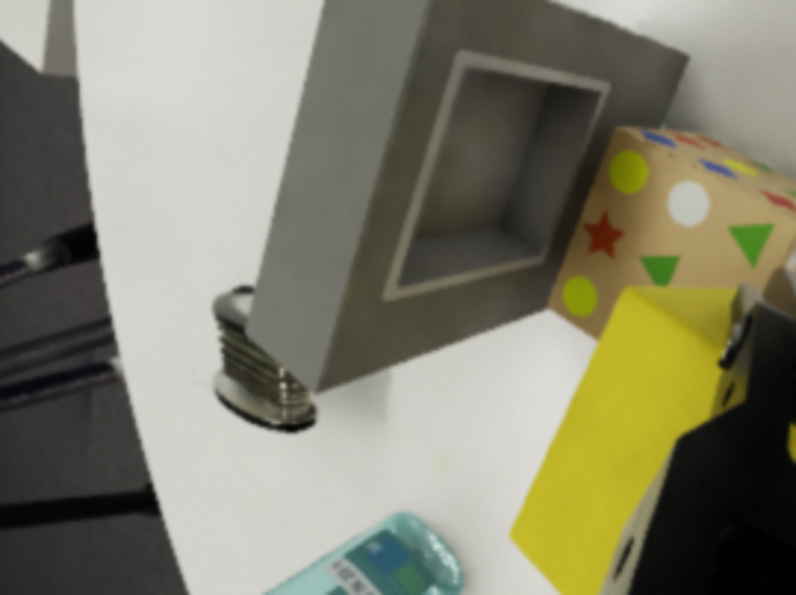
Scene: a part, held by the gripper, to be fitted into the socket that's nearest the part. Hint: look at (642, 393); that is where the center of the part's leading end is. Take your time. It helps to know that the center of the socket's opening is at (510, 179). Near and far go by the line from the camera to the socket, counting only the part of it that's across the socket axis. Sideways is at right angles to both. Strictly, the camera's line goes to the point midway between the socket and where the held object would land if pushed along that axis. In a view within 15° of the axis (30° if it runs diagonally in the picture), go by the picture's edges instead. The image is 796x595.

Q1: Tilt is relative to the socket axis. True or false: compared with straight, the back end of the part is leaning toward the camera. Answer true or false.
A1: true

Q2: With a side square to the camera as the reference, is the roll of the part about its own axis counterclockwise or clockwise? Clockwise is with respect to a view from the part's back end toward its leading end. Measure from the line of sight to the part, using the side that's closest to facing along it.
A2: counterclockwise

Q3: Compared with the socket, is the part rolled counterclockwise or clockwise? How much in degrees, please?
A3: clockwise, 7 degrees

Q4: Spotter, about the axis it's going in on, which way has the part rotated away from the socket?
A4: Clockwise

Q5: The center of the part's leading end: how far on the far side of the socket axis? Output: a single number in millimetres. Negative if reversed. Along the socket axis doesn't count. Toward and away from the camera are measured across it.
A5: -3.0

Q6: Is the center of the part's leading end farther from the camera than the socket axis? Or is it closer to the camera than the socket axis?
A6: closer

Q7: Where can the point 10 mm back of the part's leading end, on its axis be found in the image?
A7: (681, 423)

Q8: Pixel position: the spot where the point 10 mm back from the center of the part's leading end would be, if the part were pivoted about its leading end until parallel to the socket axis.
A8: (684, 421)

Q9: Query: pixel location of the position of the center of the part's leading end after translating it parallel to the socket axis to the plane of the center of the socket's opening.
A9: (445, 259)

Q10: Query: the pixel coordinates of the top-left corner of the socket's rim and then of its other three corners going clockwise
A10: (464, 65), (602, 91), (540, 255), (395, 289)
